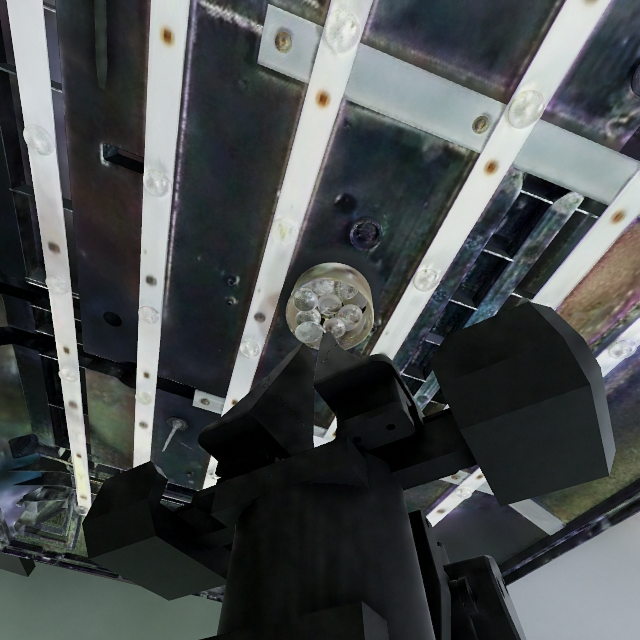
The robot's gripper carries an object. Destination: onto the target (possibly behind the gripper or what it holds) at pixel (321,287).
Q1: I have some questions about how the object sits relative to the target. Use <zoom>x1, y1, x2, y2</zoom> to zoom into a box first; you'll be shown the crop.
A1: <zoom>250, 240, 370, 360</zoom>
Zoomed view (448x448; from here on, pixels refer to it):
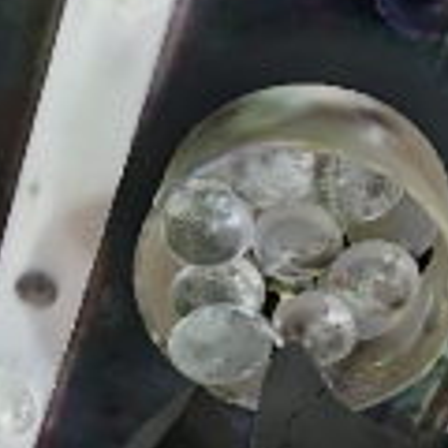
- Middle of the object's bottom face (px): (220, 339)
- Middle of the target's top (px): (265, 177)
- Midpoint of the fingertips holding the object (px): (256, 380)
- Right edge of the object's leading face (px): (272, 339)
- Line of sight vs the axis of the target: 30.4 degrees
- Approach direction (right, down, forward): [0.10, -0.57, 0.81]
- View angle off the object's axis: 48.3 degrees
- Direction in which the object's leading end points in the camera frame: [-0.13, -0.72, 0.68]
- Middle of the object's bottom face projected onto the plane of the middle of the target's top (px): (244, 221)

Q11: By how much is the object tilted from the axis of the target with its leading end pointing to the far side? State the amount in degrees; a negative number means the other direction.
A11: -9.2

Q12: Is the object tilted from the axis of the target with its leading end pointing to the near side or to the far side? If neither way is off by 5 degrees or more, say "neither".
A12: Near side

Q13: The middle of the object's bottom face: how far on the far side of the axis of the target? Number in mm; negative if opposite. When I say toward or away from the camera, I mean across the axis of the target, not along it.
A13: 9.2
